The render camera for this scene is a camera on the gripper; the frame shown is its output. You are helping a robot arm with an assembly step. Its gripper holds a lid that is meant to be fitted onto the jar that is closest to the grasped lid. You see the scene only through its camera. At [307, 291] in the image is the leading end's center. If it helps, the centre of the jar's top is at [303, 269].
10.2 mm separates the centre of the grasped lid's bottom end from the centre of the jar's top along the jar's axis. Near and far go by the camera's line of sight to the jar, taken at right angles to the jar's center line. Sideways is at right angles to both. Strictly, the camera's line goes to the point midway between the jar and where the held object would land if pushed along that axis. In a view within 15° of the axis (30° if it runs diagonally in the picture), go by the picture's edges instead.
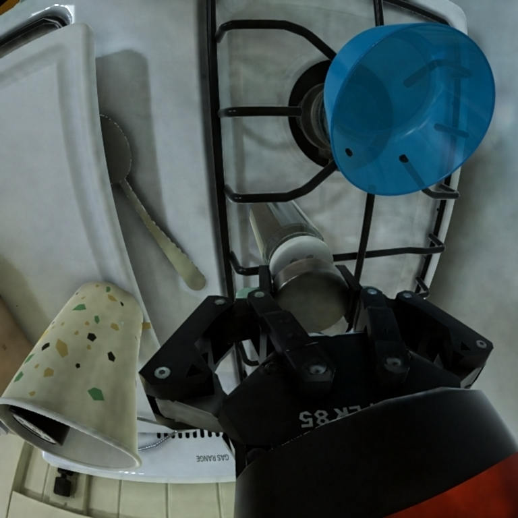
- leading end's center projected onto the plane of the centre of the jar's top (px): [302, 281]
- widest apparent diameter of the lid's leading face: 74 px
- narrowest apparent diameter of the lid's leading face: 60 px
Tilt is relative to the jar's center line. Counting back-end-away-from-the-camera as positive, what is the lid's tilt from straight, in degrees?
-6 degrees
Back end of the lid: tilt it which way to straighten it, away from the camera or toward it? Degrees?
Away from the camera, 6°
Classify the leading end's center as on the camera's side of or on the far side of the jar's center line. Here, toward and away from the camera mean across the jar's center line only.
far side
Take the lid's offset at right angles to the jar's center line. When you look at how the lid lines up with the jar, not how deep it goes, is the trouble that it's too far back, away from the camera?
Yes
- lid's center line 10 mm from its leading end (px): [310, 301]
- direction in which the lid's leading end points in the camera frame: [-0.03, -0.46, 0.89]
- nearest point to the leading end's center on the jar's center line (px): [308, 279]
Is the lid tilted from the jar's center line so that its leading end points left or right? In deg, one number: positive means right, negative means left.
4
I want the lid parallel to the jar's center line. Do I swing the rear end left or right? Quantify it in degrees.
4° right
